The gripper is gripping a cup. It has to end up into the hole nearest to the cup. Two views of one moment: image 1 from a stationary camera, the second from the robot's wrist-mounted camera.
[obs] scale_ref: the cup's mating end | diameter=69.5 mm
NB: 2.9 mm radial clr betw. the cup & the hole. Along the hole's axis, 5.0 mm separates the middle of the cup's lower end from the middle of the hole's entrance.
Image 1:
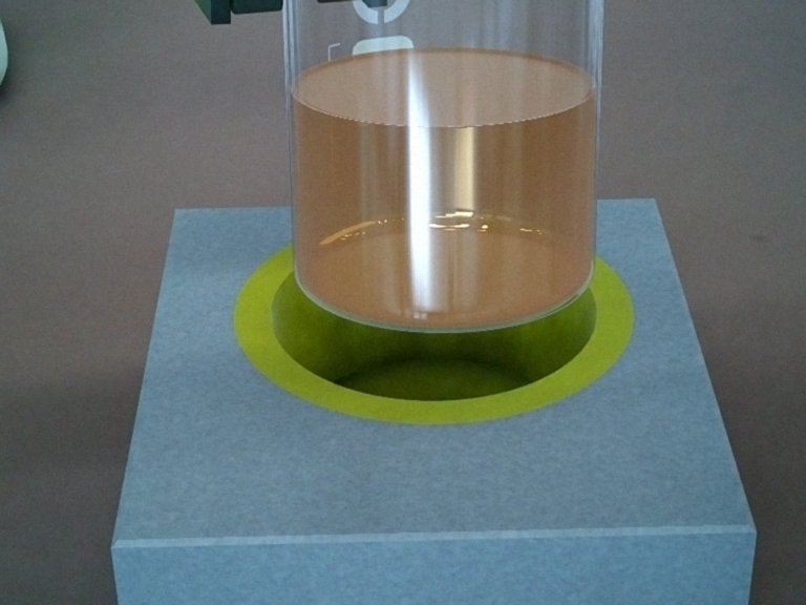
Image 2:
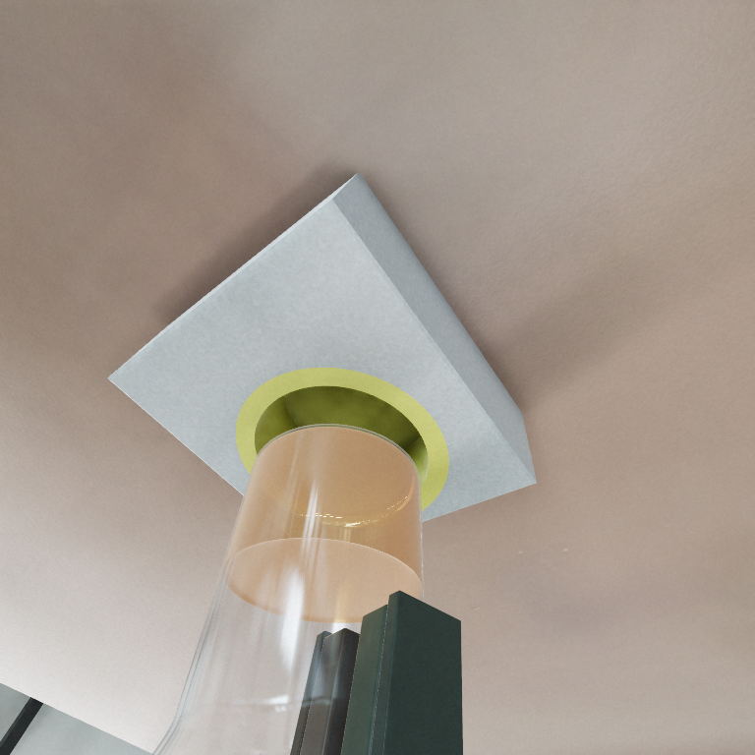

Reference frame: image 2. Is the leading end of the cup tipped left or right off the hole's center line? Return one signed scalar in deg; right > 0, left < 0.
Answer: -7
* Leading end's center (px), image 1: (443, 281)
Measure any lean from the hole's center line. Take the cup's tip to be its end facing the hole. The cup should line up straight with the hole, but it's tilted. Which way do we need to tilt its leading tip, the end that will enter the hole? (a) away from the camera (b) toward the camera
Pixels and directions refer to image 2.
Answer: a
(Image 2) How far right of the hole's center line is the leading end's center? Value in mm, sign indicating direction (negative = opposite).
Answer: 0.9
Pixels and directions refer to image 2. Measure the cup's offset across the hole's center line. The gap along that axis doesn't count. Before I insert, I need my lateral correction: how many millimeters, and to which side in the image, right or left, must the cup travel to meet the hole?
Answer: 0.9 mm, left
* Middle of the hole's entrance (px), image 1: (433, 307)
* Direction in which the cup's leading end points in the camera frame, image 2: [0.04, -0.67, 0.74]
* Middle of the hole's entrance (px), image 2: (340, 458)
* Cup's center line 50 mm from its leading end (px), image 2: (321, 596)
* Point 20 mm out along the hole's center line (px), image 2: (329, 494)
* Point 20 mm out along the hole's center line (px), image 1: (432, 231)
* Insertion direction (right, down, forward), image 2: [0.14, -0.56, 0.82]
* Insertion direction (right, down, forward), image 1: [0.01, 0.85, 0.52]
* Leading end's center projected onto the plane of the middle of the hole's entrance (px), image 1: (443, 299)
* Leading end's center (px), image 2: (337, 473)
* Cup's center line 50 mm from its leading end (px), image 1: (442, 69)
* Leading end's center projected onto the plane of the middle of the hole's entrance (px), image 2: (340, 465)
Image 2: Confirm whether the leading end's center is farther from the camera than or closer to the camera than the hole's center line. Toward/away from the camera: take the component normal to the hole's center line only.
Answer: Farther
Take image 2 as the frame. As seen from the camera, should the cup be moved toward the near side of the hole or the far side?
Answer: near
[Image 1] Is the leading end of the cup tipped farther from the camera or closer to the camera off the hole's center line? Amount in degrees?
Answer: Closer, 10°
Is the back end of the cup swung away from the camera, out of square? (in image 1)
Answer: Yes
